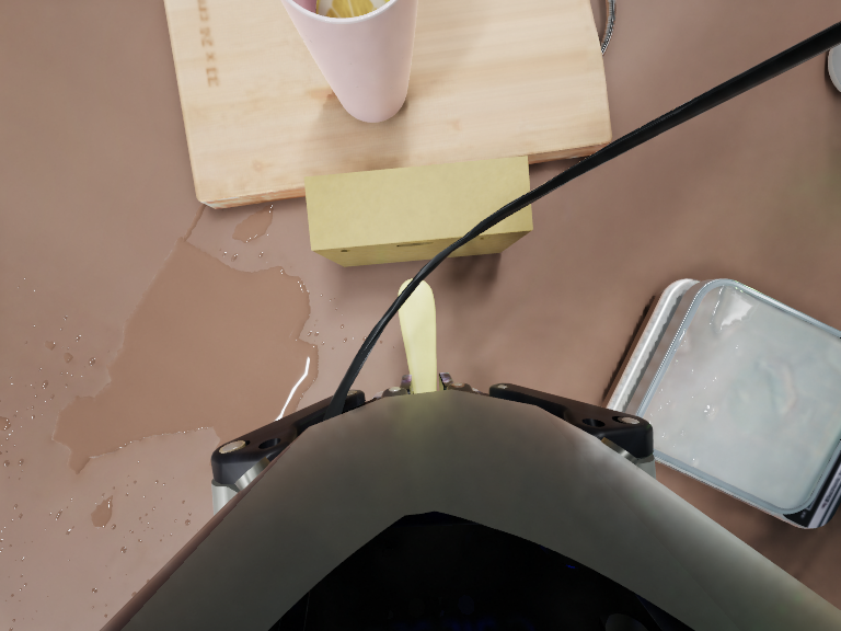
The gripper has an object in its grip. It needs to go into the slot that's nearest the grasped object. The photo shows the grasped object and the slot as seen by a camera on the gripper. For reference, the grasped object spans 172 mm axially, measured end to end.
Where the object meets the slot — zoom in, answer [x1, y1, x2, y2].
[290, 170, 510, 390]
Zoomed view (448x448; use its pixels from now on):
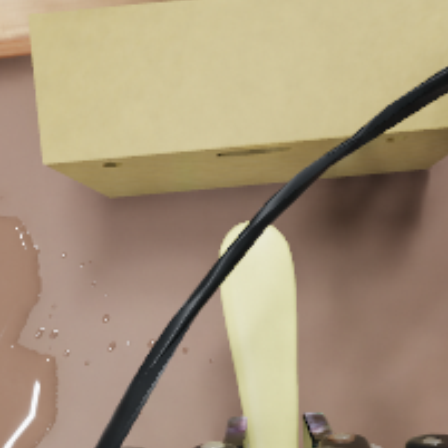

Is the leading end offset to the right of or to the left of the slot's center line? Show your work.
Leading end at [251, 221], slot at [253, 151]
Gap along the axis ≈ 22.0 mm
Pushed straight in, it lands at [245, 149]
Its miss has a component of 8.7 px to the left
Scale that way ≈ 3.23 px/mm
Offset = 8.7 / 3.23 = 2.7 mm
Answer: Left

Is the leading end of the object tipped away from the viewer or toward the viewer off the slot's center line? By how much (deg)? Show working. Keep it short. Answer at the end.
If it were straight, the object would be seen about 84° from end-on
It's seen about 82° from end-on
Its tail end leans 84 - 82 = 2° toward the viewer, so its leading end points away from the viewer
Answer: Away, 2 degrees

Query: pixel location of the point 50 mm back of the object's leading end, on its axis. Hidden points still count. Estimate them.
[266, 383]

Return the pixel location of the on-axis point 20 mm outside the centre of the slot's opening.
[259, 215]

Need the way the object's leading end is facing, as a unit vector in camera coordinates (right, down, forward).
[-0.09, -1.00, -0.01]
